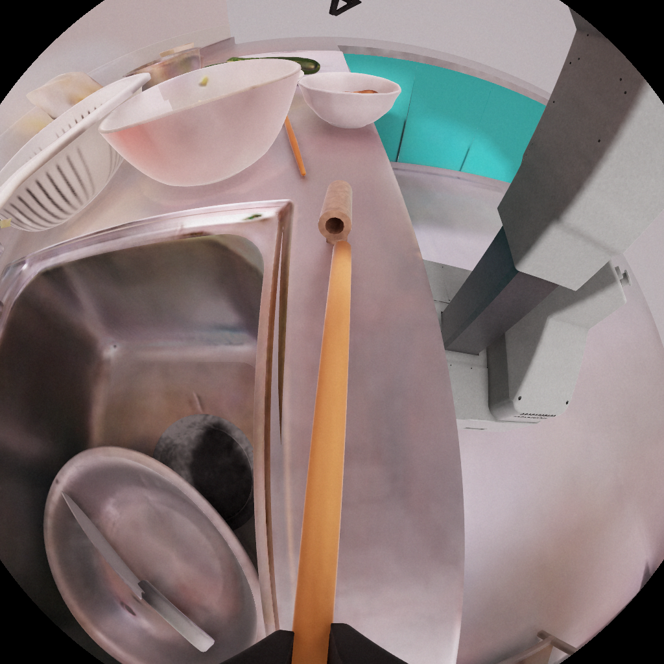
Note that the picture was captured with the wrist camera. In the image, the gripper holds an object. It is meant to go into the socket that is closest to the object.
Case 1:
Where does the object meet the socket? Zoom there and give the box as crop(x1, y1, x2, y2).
crop(290, 180, 390, 280)
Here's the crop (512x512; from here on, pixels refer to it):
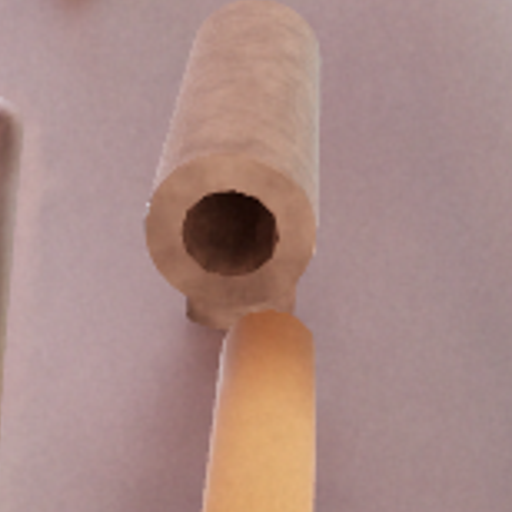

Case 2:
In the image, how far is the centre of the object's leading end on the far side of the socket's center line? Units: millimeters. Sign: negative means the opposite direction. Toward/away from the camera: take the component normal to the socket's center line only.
4.0

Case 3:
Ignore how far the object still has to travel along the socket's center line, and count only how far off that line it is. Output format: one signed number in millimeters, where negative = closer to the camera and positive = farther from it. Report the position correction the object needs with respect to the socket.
-4.0

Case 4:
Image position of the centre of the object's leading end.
[270, 342]

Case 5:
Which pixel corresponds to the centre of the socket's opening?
[230, 234]

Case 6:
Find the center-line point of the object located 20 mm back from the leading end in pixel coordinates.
[259, 495]

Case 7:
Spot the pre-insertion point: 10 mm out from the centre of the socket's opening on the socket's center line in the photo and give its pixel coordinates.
[222, 289]

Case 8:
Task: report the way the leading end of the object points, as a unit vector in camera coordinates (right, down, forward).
[0.07, -0.74, 0.67]

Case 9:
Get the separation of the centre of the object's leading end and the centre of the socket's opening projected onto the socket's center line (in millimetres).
10.2 mm

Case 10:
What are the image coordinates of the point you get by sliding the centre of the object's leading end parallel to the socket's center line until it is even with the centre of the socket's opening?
[274, 282]

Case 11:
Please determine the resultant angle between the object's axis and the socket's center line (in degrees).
1°
